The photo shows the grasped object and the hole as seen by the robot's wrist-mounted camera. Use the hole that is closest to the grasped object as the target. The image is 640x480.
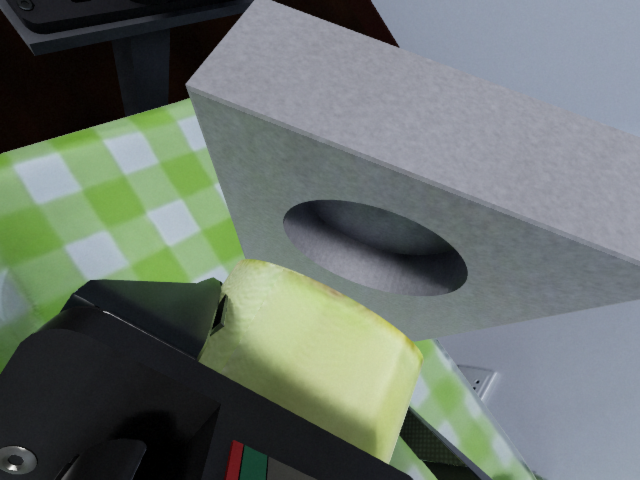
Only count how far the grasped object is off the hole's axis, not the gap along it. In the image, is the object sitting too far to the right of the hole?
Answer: No
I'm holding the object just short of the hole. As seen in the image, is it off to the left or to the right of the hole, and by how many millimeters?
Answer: To the left, 9.1 mm
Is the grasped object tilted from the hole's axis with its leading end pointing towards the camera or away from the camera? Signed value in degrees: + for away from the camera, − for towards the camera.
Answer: 1
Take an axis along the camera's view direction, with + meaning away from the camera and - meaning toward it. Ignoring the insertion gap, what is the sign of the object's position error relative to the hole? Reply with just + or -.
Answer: -
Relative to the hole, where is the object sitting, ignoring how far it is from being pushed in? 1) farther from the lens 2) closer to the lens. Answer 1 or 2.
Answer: 2
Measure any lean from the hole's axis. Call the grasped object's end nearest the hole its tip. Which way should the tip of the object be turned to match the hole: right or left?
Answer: Left
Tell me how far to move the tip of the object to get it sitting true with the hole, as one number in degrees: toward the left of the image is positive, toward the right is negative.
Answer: 6°
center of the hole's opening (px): [367, 256]
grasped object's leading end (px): [324, 315]
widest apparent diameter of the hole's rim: 193 px
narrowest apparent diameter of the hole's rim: 78 px
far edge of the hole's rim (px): [355, 282]
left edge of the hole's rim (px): [283, 226]
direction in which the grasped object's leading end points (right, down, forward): [0.46, -0.80, 0.39]
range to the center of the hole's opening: 14.6 cm
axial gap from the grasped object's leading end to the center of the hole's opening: 33.5 mm
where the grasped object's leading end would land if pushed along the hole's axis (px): [350, 246]
